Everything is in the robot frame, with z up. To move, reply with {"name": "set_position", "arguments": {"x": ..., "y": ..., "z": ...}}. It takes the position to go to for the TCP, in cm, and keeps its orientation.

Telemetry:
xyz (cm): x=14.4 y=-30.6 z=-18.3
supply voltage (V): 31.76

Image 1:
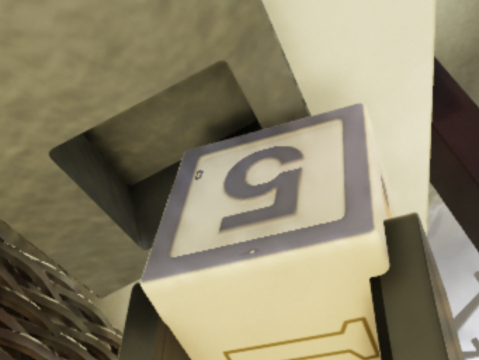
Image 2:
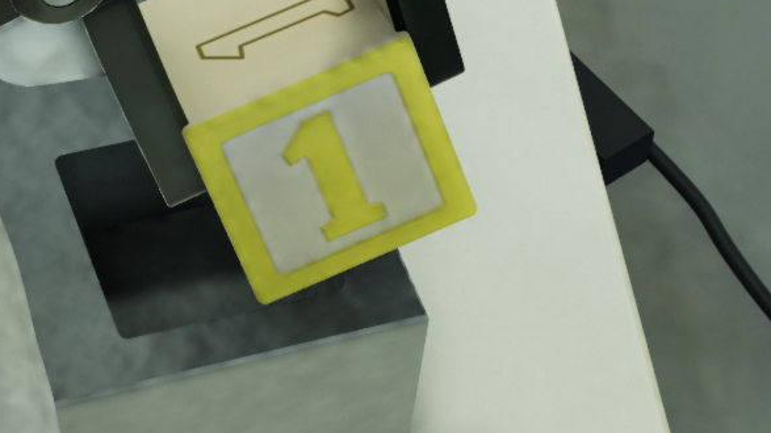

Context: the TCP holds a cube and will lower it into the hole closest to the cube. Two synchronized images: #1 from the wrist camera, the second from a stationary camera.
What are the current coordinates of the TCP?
x=14.4 y=-30.6 z=-18.3
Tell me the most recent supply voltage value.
31.76 V
